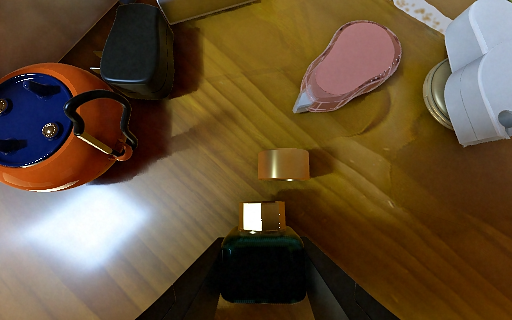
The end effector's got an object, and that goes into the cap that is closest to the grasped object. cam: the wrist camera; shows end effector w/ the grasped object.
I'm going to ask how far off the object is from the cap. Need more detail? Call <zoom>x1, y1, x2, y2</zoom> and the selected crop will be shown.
<zoom>140, 140, 320, 320</zoom>
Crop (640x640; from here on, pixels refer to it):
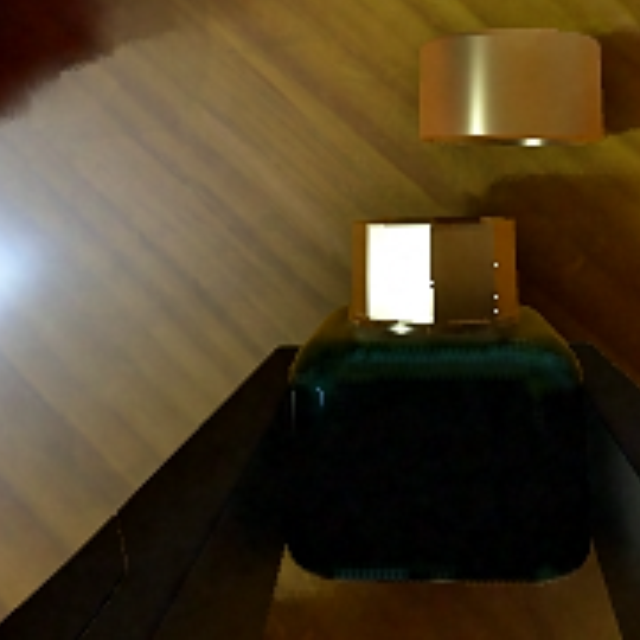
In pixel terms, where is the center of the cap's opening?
(509,142)
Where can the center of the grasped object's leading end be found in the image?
(432,218)
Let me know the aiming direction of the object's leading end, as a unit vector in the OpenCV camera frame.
[-0.01, -0.98, 0.20]
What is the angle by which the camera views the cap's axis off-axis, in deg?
88
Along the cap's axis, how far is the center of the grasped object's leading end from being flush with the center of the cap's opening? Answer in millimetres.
12.4 mm
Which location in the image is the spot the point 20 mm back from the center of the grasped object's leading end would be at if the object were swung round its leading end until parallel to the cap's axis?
(431,350)
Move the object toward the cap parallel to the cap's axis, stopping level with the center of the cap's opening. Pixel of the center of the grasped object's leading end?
(433,140)
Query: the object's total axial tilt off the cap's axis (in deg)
3
